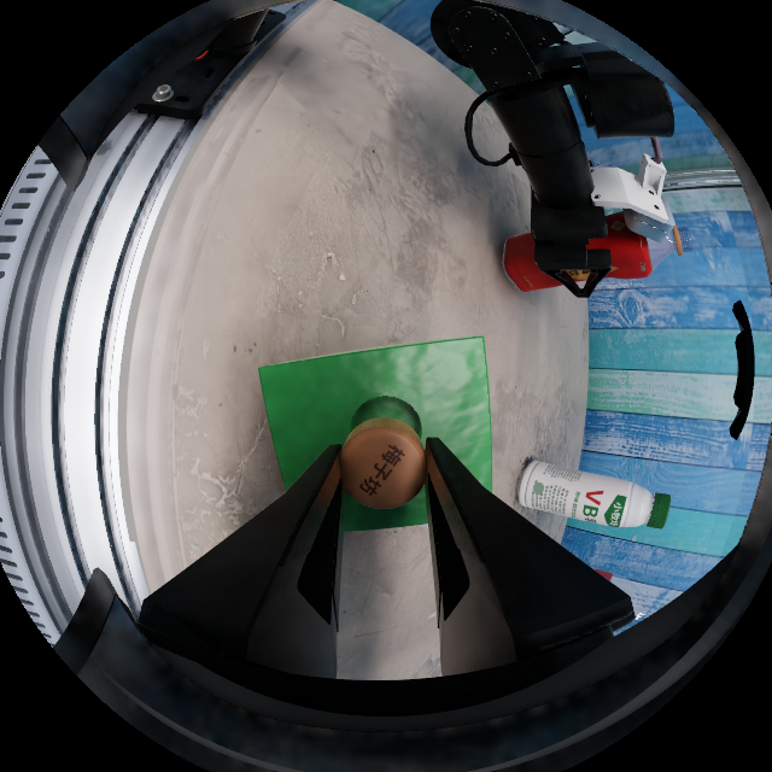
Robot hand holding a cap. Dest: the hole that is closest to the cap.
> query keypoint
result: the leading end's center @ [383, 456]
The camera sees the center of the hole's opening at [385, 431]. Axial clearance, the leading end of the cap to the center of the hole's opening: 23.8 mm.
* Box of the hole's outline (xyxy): [350, 396, 421, 464]
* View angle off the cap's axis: 18.9°
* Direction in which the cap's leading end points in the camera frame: [0.01, -0.09, 1.00]
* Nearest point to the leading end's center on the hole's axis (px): [384, 451]
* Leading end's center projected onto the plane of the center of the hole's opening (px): [384, 436]
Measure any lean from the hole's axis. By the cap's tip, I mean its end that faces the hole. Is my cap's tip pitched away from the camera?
Yes.
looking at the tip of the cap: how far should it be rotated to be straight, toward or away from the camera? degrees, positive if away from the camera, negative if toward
-3.6°
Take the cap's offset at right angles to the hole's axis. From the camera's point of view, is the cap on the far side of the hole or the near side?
The far side
